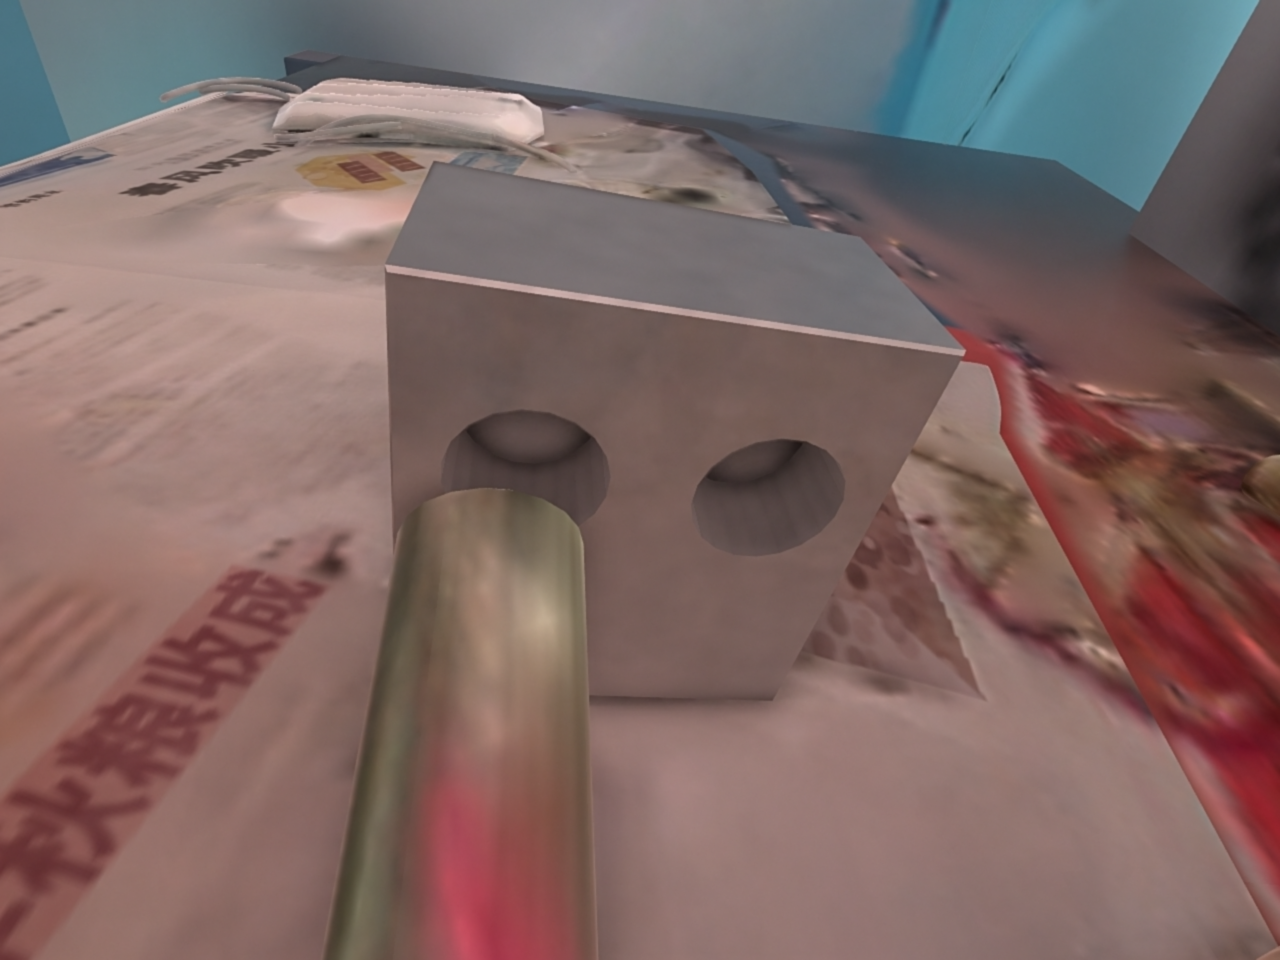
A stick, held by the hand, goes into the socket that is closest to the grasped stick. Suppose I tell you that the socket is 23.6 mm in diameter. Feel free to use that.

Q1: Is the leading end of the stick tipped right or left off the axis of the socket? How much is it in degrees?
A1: Left, 1°

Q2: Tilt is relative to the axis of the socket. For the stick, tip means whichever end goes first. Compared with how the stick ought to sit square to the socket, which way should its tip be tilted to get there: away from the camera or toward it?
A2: Away from the camera

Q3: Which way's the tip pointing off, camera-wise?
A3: Toward the camera.

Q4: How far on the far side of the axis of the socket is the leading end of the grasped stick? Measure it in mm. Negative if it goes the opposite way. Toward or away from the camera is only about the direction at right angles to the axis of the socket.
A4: -3

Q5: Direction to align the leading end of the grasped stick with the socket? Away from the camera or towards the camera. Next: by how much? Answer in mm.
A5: Away, 3 mm
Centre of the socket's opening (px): (526, 479)
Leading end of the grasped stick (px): (492, 543)
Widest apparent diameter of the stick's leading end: 185 px
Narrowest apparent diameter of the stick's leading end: 108 px
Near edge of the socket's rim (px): (532, 409)
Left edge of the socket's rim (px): (439, 473)
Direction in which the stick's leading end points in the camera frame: [-0.09, -0.75, 0.66]
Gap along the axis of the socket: 16 mm
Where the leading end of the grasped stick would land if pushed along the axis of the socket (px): (500, 463)
